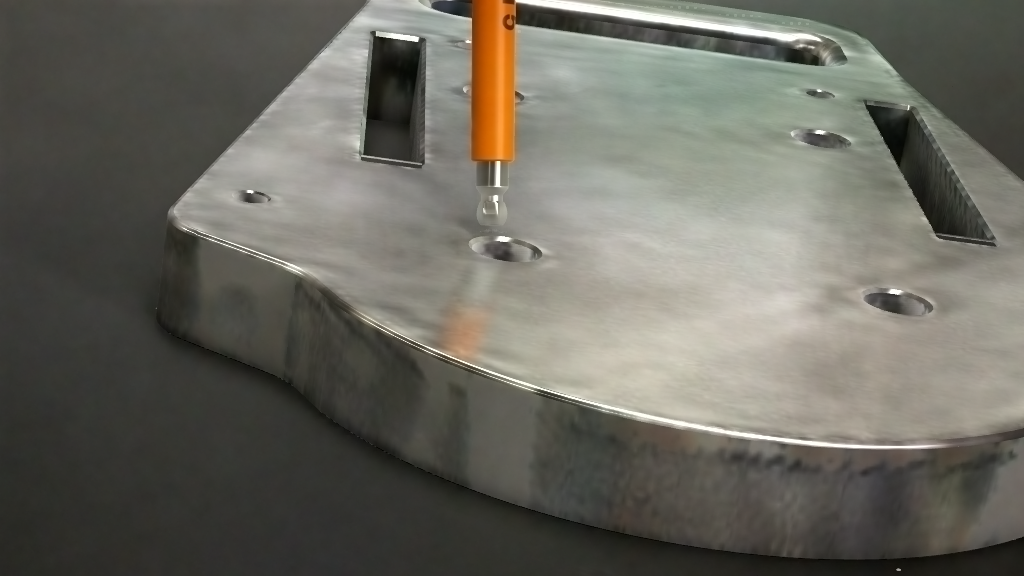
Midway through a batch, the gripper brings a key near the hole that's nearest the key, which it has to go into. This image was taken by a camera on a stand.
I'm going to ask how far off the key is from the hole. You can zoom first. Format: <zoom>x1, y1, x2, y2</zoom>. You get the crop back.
<zoom>410, 80, 640, 310</zoom>
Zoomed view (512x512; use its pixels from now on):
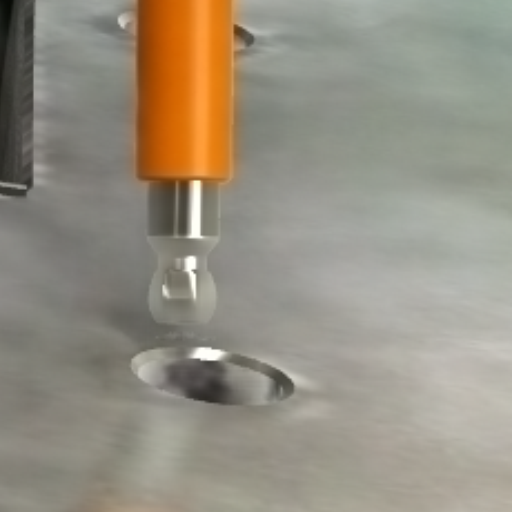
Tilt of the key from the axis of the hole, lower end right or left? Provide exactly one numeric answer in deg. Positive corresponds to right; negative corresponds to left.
9
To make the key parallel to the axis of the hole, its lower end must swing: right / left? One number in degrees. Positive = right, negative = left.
-9
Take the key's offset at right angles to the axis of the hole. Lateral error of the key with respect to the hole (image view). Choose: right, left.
Left
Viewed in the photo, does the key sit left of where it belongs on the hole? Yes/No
Yes
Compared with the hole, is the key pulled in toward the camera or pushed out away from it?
Pushed out
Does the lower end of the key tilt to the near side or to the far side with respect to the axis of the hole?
near side
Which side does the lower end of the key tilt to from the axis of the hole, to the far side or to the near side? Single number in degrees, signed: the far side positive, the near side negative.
-19
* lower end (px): [182, 323]
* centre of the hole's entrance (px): [212, 376]
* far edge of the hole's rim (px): [216, 352]
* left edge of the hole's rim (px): [137, 364]
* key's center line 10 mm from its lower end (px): [183, 197]
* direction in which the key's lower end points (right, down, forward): [-0.01, 1.00, 0.00]
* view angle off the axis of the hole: 71 deg
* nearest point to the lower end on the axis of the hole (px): [218, 341]
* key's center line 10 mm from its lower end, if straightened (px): [200, 204]
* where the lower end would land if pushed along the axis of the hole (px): [176, 357]
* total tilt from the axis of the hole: 21 deg
